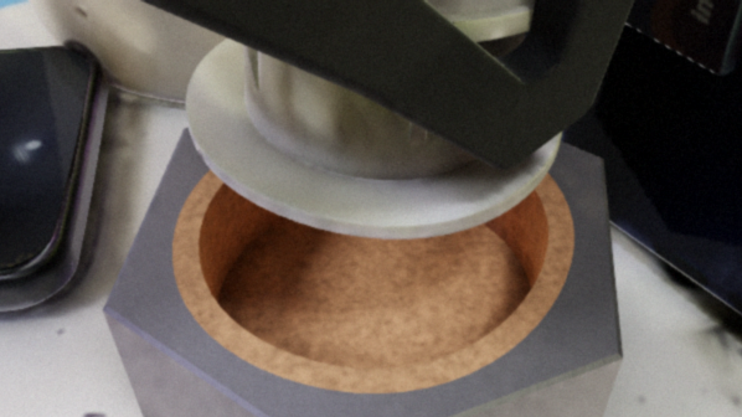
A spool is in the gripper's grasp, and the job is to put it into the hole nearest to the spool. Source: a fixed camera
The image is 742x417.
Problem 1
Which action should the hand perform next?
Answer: Tilt the spool's upper end 5° left, pivoting on its leading end. Shift the spool 0.6 mm left and 5.4 mm closer to the camera. Then push it straight in.
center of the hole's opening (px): (374, 225)
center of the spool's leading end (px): (377, 110)
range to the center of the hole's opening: 14.1 cm
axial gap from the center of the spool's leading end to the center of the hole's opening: 19.7 mm
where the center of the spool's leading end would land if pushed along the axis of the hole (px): (378, 203)
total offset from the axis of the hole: 5.4 mm
